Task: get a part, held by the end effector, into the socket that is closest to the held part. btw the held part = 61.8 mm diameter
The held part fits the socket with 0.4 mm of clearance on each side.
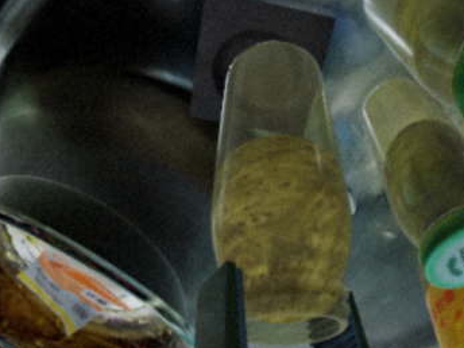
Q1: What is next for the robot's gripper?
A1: Swing the part's tail end 5° left and 12° to the near side, pivoting on its leading end. Shift the part 12.2 mm left and 2.5 mm to the far side. Then slide it straight in.
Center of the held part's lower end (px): (274, 78)
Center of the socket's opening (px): (256, 73)
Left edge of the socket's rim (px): (212, 67)
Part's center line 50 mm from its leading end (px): (276, 129)
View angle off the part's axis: 34°
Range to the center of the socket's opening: 25.1 cm
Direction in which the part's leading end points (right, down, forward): [-0.06, -0.68, 0.73]
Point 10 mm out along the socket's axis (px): (255, 78)

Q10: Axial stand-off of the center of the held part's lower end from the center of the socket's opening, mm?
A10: Can't tell exactly at this size: probably 5 to 32 mm. A closer look would help.
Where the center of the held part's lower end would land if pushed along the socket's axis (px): (274, 72)
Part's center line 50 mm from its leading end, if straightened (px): (271, 113)
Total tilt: 13°
